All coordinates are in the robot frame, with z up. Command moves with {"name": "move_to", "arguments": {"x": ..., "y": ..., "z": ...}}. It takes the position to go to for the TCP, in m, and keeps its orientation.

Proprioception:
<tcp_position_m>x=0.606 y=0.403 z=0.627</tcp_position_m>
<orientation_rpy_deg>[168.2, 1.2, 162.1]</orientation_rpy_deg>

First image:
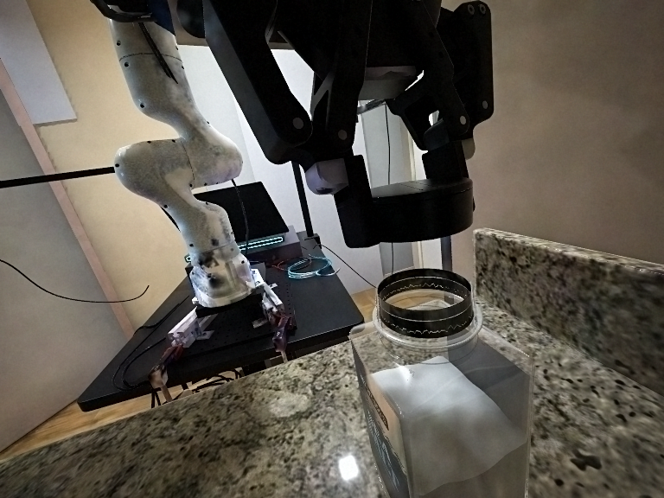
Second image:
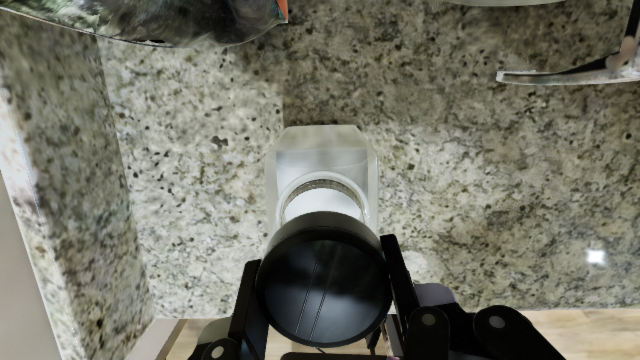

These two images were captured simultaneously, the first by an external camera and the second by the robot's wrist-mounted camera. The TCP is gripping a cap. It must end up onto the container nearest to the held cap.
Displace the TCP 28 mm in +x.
{"name": "move_to", "arguments": {"x": 0.634, "y": 0.403, "z": 0.627}}
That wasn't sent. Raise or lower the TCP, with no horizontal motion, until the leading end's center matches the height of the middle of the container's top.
{"name": "move_to", "arguments": {"x": 0.606, "y": 0.403, "z": 0.594}}
